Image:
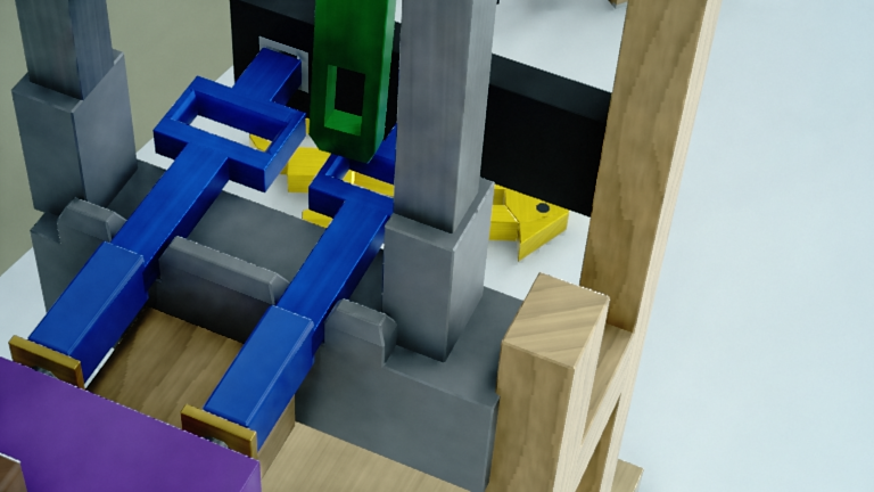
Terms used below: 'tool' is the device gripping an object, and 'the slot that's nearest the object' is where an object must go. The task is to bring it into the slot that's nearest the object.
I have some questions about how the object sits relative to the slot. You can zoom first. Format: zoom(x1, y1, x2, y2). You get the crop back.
zoom(170, 0, 480, 310)
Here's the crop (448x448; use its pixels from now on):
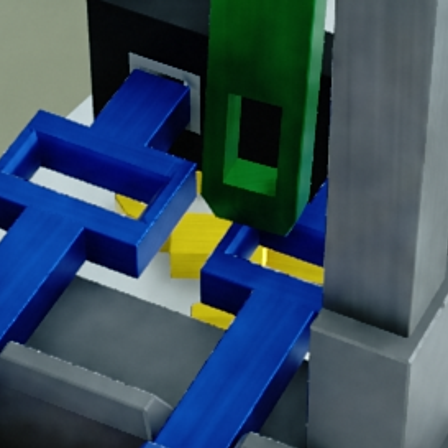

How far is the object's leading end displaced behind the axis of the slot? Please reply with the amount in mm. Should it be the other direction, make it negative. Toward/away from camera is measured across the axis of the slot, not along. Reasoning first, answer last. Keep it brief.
Leading end at (252, 223), slot at (312, 256)
Gap along the axis ≈ 1.7 mm
Pushed straight in, it lands at (252, 233)
Its miss has a component of 20.9 px away from the viewer
Scale that way ≈ 6.06 px/mm
Offset = 20.9 / 6.06 = 3.4 mm
Final answer: 3.4

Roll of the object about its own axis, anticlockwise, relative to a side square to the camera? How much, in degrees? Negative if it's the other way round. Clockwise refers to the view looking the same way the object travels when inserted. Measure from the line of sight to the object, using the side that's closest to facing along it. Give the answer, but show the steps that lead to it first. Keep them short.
Across its leading end, its midline runs from (212, 212) to (293, 234)
Square to the camera, that would run from (210, 220) to (295, 226)
So it's rolled about 17° clockwise
Final answer: -17

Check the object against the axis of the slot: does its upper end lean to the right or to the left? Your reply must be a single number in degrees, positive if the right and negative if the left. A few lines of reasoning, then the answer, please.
Leading end at (252, 223)
20 mm back along its center line: (262, 87)
If it were straight, that would be at (254, 97)
The difference has a component of 8.2 px to the right
At about 8.87 px/mm, that's 8.2 / 8.87 = 0.9 mm
Its upper end leans asin(0.9 / 20) = 3° that way, so its leading end points to the left
Final answer: 3

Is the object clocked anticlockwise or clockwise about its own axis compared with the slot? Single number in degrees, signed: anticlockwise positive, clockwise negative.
6

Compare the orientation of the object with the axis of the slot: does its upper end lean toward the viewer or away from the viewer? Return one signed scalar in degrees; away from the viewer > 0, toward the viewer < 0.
5

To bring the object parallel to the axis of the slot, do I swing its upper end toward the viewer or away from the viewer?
toward
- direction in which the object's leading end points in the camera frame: [-0.09, 0.73, 0.68]
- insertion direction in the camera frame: [-0.05, 0.66, 0.75]
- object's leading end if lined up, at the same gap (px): (312, 245)
